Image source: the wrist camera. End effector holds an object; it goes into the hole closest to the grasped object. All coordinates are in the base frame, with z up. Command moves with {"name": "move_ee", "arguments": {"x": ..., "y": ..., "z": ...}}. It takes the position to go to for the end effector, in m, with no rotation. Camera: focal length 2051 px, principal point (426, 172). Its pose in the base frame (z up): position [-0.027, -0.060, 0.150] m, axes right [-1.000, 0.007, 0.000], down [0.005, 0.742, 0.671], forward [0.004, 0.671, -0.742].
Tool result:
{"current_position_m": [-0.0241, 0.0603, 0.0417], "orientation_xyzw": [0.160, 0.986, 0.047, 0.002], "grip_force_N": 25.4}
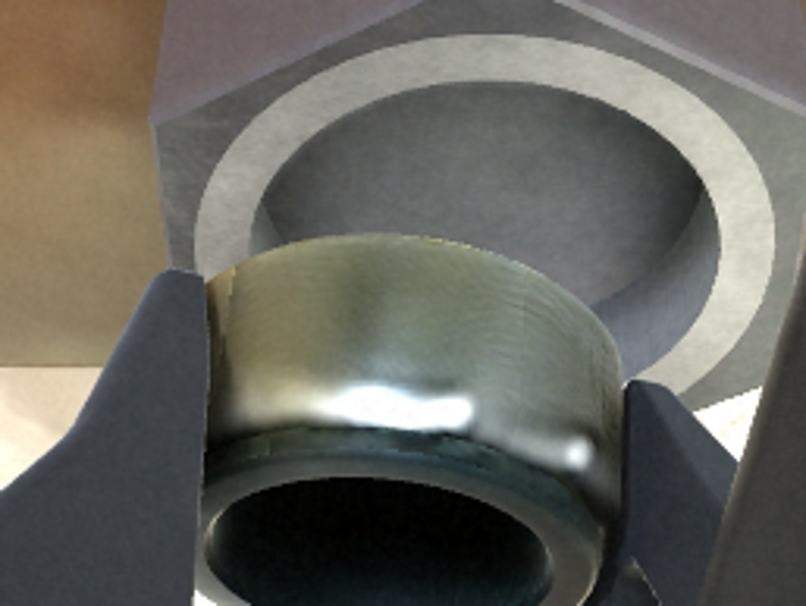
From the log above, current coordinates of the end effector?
[-0.0241, 0.0603, 0.0417]

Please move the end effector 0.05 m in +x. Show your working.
Now at [-0.0241, 0.0603, 0.0417]
Move by [0.0500, 0.0000, 0.0000]
x: -0.0241 + 0.0500 = 0.0259
y: 0.0603 + 0.0000 = 0.0603
z: 0.0417 + 0.0000 = 0.0417
So: {"name": "move_ee", "arguments": {"x": 0.0259, "y": 0.0603, "z": 0.0417}}

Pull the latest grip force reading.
25.4 N
